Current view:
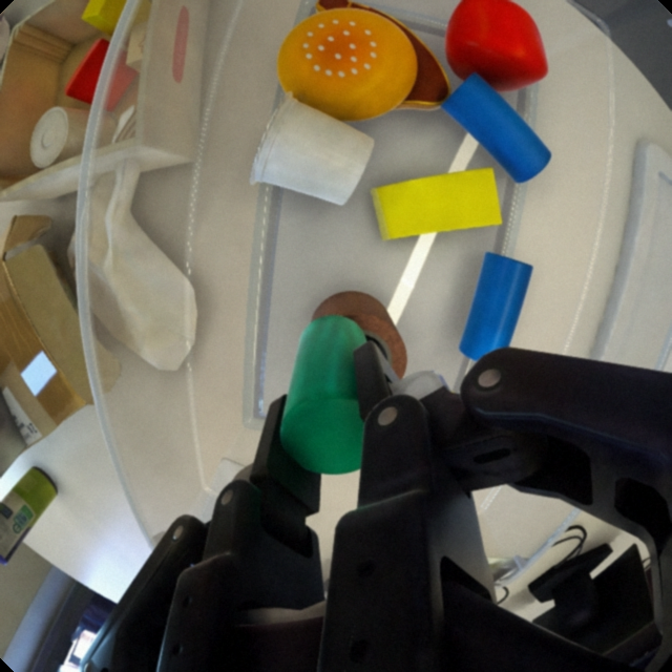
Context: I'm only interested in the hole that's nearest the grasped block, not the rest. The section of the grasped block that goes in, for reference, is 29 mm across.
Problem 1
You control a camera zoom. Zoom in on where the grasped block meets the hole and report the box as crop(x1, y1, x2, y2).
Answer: crop(200, 230, 430, 460)
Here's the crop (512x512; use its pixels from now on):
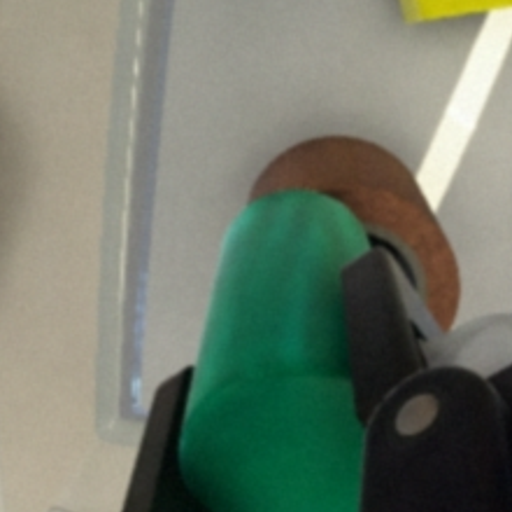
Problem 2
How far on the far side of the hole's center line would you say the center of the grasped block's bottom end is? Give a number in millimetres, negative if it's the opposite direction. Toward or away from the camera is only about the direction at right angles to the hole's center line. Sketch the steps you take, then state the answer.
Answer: Leading end at (295, 258), hole at (345, 299)
Gap along the axis ≈ 6.7 mm
Pushed straight in, it lands at (295, 245)
Its miss has a component of 56.2 px to the near side
Scale that way ≈ 4.49 px/mm
Offset = 56.2 / 4.49 = 12.5 mm
Answer: -12.5
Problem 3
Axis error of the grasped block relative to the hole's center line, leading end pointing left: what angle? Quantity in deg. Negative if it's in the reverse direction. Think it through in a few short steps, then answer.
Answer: Leading end at (295, 258)
50 mm back along its center line: (295, 413)
If it were straight, that would be at (291, 407)
The difference has a component of 4.1 px right
At about 7.7 px/mm, that's 4.1 / 7.7 = 0.5 mm
Its rear end leans asin(0.5 / 50) = 1° that way, so its leading end points left
Answer: +1
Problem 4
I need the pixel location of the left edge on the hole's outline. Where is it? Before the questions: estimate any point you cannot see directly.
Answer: (271, 303)
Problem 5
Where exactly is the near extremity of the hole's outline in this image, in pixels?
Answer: (342, 230)
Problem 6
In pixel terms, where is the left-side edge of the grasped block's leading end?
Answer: (220, 263)
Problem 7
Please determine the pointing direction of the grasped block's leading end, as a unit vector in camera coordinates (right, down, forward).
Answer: [-0.01, -0.37, 0.93]
